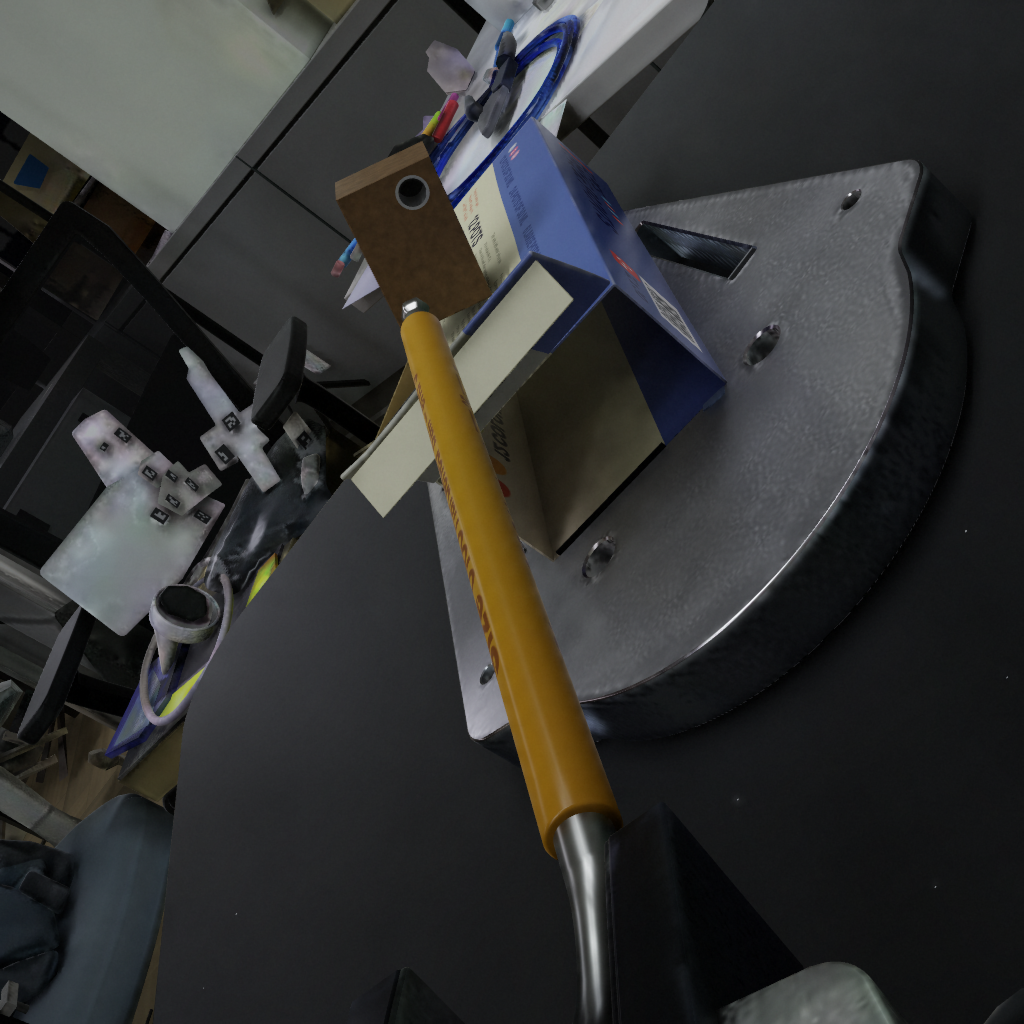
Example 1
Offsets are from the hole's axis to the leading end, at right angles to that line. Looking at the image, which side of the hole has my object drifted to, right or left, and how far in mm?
Left, 9 mm
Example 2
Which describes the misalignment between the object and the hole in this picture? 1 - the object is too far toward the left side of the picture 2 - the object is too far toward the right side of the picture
1
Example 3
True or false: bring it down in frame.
True
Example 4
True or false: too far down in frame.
False
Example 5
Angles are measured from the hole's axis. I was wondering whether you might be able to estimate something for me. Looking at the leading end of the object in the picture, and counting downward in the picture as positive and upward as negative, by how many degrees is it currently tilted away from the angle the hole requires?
-4°
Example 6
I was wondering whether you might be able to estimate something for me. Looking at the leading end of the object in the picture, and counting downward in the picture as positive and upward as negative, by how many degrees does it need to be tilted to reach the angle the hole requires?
+4°
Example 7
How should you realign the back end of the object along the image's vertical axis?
Tilt it up
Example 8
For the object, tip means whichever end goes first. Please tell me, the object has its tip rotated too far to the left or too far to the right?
Too far to the left.
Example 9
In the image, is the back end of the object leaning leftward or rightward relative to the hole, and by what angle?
Rightward, 2°
